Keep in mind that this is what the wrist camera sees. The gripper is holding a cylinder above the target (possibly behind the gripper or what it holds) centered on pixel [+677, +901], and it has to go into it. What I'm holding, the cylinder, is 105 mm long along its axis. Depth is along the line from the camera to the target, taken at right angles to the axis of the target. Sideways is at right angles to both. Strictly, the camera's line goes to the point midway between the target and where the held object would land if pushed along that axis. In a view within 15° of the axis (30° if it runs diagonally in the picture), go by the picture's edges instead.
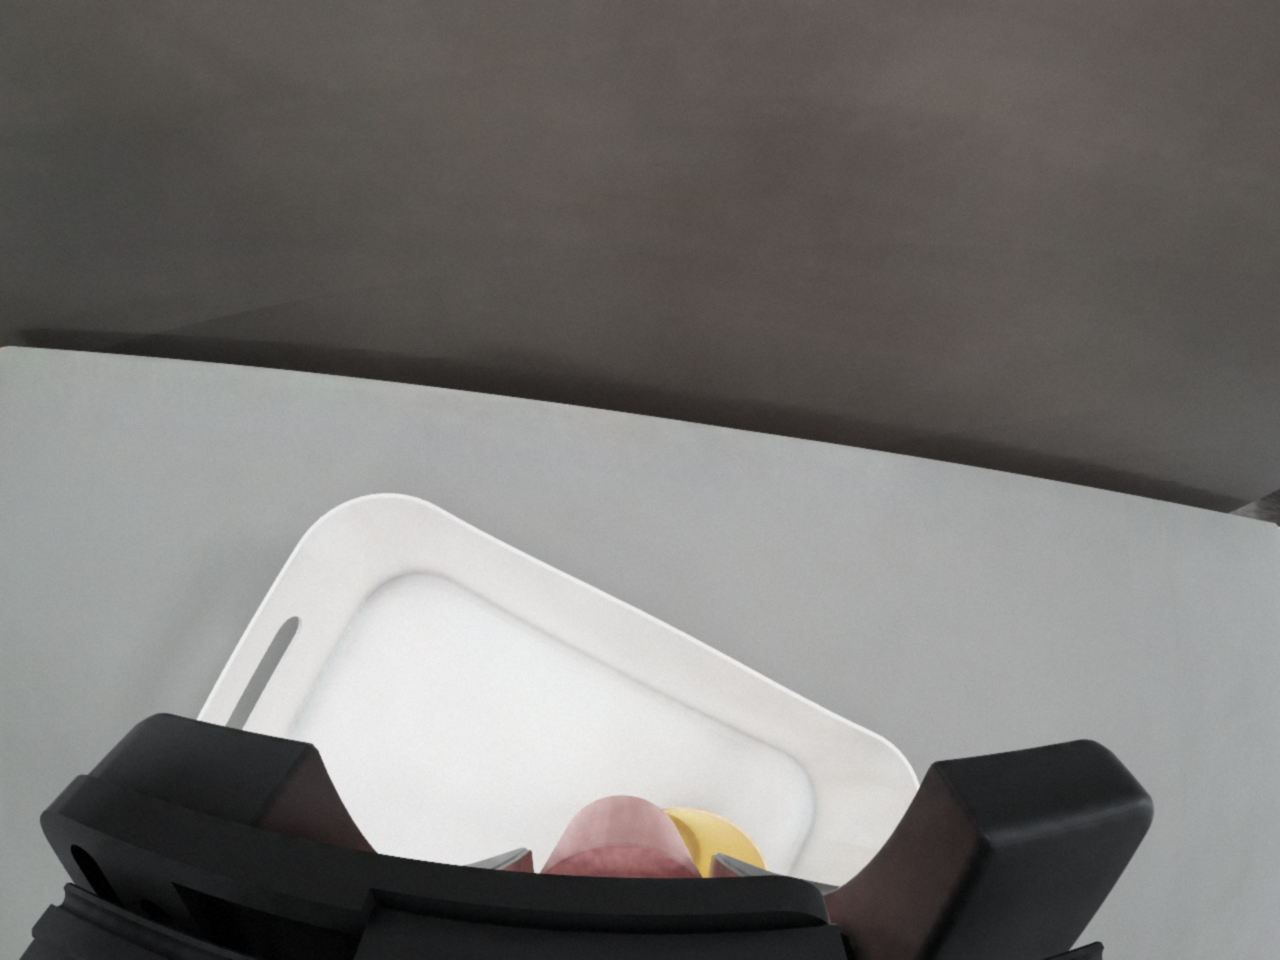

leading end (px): (621, 852)
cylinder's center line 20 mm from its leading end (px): (621, 863)
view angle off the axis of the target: 20.0°
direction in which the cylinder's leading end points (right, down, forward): [-0.02, 0.37, 0.93]
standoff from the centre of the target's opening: 6.6 mm
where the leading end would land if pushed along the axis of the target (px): (619, 848)
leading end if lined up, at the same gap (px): (681, 905)

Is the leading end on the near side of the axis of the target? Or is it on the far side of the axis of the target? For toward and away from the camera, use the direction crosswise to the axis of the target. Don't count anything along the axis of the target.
near side

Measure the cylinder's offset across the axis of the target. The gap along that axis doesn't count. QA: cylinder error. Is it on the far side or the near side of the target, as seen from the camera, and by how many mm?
Near side, 30.9 mm

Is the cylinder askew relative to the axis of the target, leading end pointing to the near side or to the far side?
far side

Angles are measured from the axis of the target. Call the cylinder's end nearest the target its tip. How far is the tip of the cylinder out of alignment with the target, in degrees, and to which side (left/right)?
5.7 degrees, right
